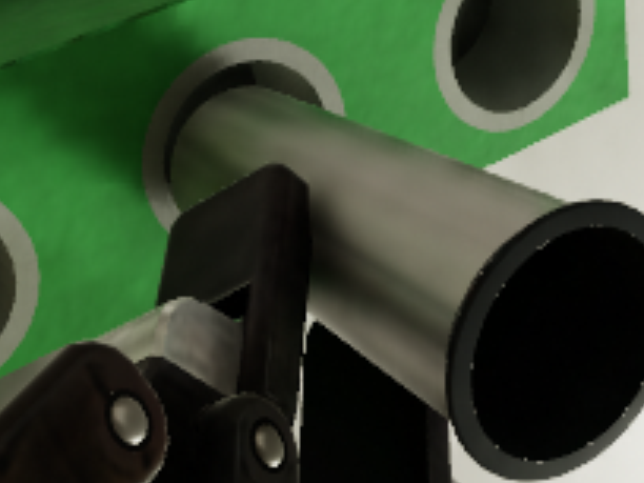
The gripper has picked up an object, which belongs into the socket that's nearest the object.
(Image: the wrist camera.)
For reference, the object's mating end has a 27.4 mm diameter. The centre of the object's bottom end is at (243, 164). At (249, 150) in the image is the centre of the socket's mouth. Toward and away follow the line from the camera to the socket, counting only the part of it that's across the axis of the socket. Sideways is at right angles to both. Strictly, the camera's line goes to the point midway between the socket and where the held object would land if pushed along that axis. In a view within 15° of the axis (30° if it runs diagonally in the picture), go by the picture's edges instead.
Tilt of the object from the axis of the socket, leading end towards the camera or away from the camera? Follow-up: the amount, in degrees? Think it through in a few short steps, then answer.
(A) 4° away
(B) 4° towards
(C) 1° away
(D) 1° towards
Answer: If it were straight, the object would be seen about 34° from end-on
It's seen about 30° from end-on
Its tail end leans 34 - 30 = 4° towards the camera, so its leading end points away from the camera
So: A
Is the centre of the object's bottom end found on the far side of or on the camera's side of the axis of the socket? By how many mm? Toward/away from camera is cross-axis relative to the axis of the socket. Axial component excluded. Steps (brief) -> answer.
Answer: Leading end at (243, 164), socket at (249, 150)
Gap along the axis ≈ 4.2 mm
Pushed straight in, it lands at (231, 156)
Its miss has a component of 11.3 px towards the camera
Scale that way ≈ 4.9 px/mm
Offset = 11.3 / 4.9 = 2.3 mm
So: Camera's side, 2.3 mm
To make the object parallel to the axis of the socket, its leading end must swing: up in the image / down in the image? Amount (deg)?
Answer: Up, 3°
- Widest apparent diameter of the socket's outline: 184 px
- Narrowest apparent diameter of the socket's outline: 154 px
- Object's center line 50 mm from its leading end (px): (409, 256)
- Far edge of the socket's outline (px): (309, 192)
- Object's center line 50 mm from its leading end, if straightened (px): (413, 283)
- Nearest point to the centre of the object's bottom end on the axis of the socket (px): (260, 158)
